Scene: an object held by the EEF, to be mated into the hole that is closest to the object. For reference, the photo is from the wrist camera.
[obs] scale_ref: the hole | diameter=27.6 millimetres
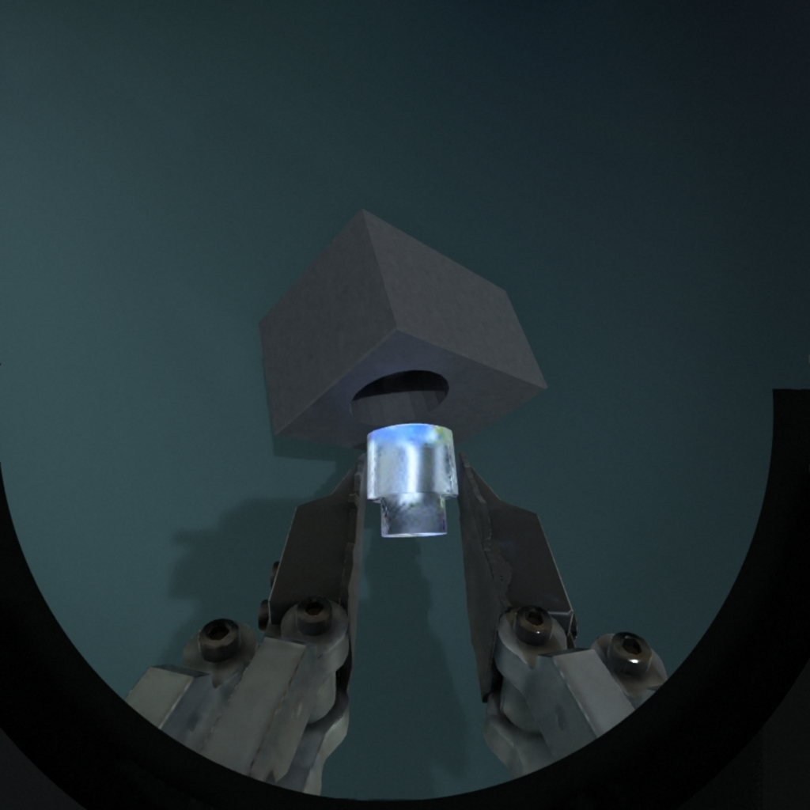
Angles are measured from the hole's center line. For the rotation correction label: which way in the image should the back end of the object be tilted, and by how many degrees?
Right, 12.4°

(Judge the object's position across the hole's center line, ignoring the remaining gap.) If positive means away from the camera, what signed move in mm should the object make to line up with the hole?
+2.1 mm

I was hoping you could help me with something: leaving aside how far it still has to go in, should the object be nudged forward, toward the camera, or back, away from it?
back

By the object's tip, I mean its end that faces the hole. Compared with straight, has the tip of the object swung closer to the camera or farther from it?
closer

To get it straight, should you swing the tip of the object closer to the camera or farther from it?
farther
